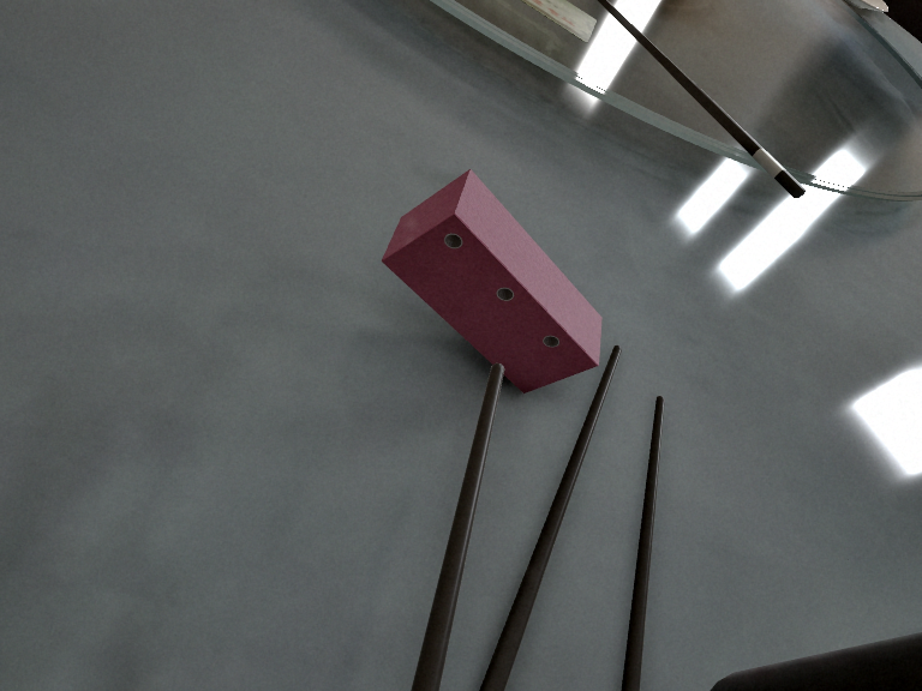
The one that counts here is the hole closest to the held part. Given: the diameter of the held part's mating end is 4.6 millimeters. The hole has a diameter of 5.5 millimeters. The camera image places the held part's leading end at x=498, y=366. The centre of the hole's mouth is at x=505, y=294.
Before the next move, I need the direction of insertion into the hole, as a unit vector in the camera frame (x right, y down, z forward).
[0.20, -0.72, 0.66]
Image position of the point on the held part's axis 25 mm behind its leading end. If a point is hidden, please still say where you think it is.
x=485, y=424
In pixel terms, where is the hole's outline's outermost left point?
x=497, y=292
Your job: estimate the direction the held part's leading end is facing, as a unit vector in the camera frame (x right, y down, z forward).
[0.20, -0.67, 0.71]
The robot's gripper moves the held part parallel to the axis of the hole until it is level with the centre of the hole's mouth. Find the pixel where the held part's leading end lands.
x=513, y=296
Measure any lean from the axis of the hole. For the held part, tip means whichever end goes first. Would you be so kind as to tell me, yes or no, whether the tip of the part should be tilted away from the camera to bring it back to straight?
No
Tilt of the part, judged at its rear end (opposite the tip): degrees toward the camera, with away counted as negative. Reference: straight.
4°
